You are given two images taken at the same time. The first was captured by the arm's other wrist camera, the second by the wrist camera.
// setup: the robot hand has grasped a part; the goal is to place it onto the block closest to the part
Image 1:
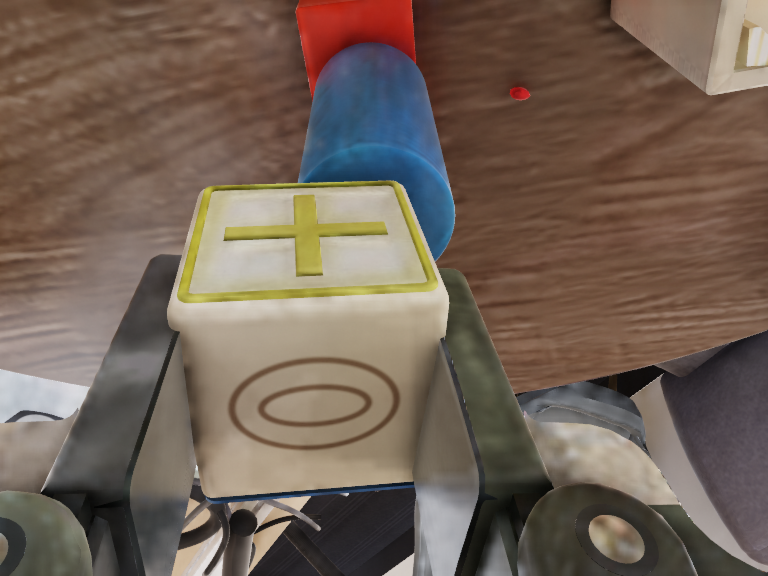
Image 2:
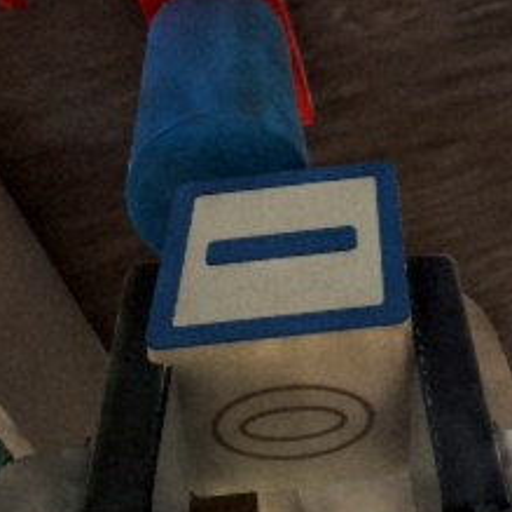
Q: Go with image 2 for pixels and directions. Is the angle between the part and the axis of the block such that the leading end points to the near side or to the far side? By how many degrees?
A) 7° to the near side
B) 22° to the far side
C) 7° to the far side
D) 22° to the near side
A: A
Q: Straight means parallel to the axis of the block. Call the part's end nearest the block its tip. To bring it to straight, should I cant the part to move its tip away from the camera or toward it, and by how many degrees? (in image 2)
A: Tip away from the camera, 7°
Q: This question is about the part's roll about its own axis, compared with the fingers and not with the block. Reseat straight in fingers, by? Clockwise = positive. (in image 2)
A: +5°
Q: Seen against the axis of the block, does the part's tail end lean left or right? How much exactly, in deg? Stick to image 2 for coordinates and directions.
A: 4° left
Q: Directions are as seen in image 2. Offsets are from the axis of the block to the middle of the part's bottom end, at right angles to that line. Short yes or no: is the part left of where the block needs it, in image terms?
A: No
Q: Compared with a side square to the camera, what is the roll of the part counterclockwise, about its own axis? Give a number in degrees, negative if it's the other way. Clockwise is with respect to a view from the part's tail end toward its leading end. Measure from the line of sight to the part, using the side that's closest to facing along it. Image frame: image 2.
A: 5
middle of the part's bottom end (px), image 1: (307,271)
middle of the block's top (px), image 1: (374,224)
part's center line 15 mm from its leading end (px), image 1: (307,327)
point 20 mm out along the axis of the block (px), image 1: (376,295)
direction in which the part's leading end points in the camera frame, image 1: [-0.11, -0.53, 0.84]
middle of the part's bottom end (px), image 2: (297,253)
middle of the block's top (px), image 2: (220,200)
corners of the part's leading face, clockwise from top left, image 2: (175,179), (394,158), (403,317), (214,335)
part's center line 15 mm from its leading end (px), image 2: (299,332)
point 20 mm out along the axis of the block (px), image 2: (221,278)
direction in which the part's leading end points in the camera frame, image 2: [-0.04, -0.64, 0.77]
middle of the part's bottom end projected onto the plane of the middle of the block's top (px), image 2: (290,196)
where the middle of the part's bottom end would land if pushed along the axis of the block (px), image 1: (313,219)
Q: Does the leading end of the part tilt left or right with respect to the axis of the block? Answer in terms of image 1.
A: left
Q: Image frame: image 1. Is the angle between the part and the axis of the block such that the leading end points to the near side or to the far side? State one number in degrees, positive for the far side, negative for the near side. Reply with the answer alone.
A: 7
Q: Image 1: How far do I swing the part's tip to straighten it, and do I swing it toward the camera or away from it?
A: 7°, toward the camera
